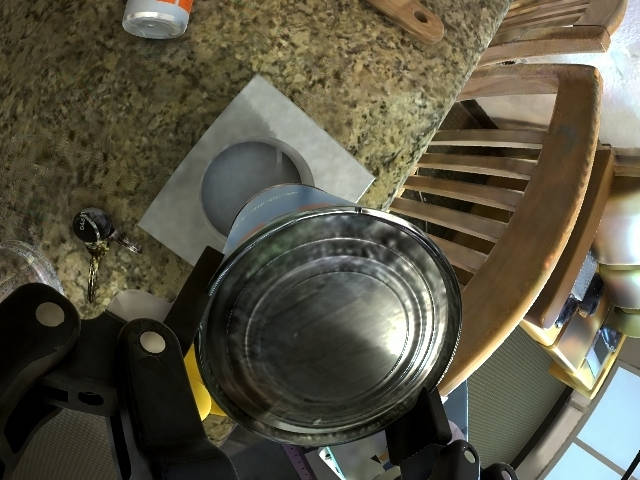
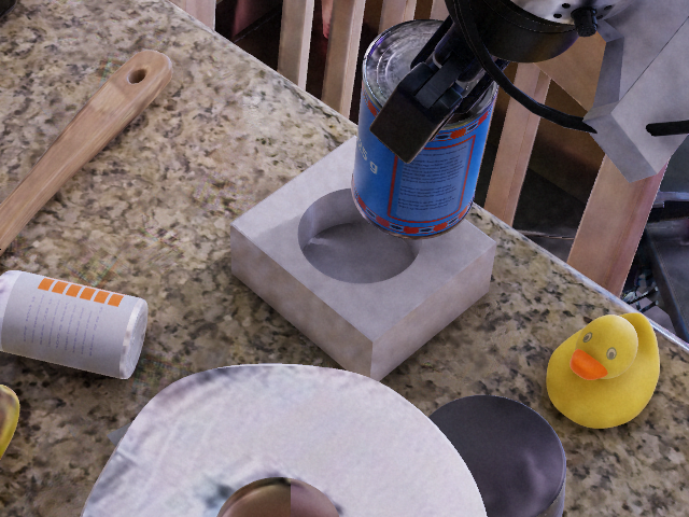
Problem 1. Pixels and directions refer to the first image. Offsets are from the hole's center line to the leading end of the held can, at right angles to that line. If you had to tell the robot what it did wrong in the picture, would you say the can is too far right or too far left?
I'd say it's too far right.
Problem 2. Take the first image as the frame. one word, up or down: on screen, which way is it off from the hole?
down
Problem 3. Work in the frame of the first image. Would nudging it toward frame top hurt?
No
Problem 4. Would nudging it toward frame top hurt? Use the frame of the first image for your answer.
No
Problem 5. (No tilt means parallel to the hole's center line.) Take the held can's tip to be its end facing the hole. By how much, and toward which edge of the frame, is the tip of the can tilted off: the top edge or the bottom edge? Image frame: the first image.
2° toward the top edge
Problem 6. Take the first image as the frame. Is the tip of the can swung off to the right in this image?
Yes.
